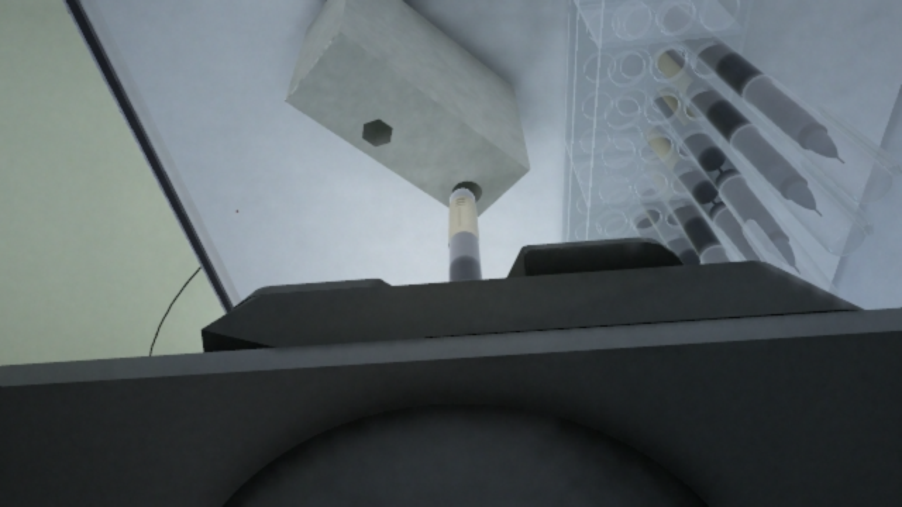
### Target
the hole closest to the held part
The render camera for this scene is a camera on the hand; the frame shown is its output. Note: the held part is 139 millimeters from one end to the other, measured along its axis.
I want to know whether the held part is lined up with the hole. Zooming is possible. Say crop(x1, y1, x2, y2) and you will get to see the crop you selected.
crop(390, 140, 540, 290)
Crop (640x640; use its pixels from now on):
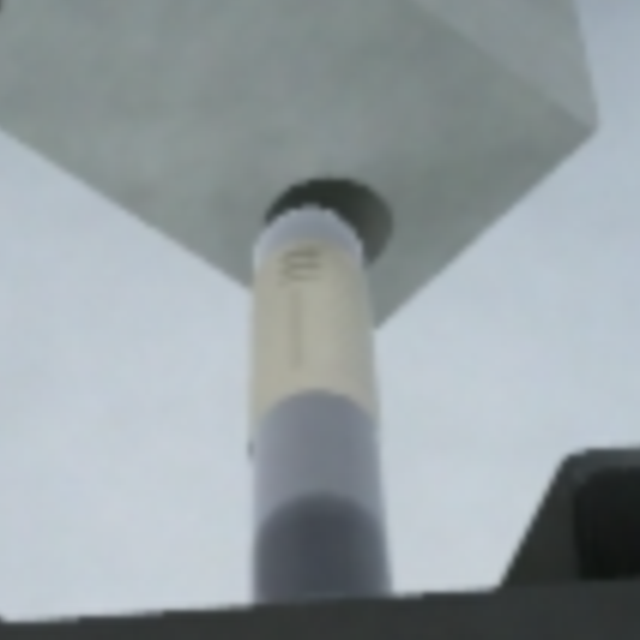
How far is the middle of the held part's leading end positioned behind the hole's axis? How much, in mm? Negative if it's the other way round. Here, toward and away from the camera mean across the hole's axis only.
-0.2
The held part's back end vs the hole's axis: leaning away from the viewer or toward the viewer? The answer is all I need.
Toward
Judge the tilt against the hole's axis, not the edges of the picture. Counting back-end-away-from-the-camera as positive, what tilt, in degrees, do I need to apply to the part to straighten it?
17.1 degrees
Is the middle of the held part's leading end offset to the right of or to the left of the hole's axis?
Left
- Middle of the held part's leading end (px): (308, 249)
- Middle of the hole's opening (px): (328, 229)
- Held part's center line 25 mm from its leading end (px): (312, 356)
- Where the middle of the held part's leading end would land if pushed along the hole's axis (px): (306, 229)
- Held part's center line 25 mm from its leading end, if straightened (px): (320, 432)
